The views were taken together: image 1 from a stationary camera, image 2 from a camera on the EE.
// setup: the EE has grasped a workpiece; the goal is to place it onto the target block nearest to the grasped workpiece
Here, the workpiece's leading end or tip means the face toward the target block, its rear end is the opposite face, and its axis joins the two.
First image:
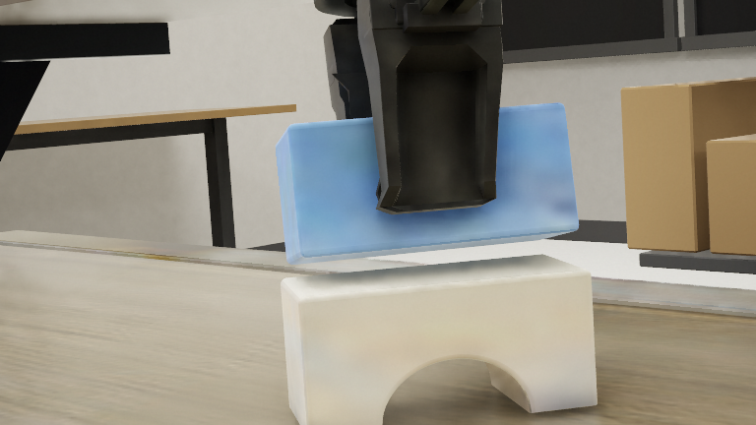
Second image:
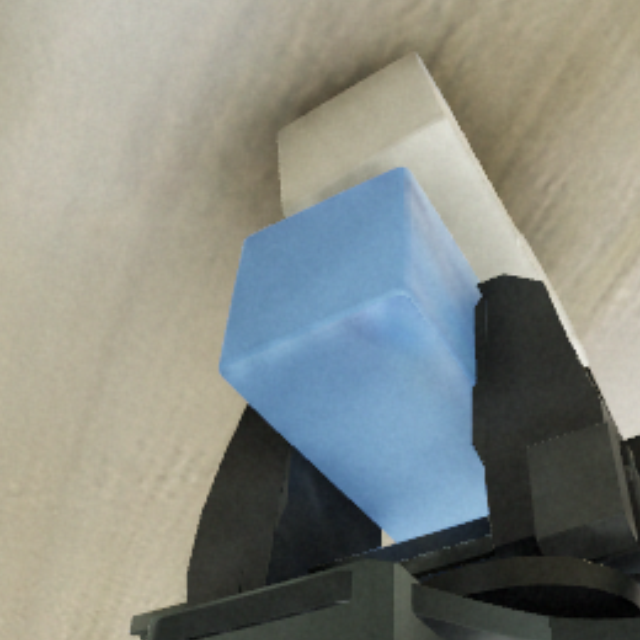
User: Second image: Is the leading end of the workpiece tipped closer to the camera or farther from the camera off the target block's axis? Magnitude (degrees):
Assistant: 3 deg closer

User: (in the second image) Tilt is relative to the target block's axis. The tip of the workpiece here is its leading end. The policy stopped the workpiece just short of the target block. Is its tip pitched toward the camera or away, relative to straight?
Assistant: Its tip is pitched toward the camera.

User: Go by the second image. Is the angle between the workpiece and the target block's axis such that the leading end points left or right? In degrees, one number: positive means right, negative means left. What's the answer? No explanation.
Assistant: 10

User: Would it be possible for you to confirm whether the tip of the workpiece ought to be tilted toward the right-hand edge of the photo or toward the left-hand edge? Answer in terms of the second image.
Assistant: It ought to be tilted toward the left-hand edge.

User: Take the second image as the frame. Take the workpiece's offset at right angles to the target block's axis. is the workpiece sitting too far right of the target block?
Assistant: no
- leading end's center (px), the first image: x=429, y=248
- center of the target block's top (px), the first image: x=431, y=273
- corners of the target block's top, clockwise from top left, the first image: x=279, y=277, x=546, y=252, x=592, y=269, x=298, y=297
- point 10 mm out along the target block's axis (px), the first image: x=428, y=227
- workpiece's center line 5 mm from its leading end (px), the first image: x=427, y=225
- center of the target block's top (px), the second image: x=453, y=298
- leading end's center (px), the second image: x=415, y=328
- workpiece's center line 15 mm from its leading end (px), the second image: x=417, y=396
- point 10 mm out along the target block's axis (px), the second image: x=466, y=334
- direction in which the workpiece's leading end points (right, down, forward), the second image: [-0.11, -0.72, 0.69]
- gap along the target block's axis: 4.4 mm
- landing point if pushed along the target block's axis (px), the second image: x=411, y=312
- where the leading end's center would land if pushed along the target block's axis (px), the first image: x=431, y=268
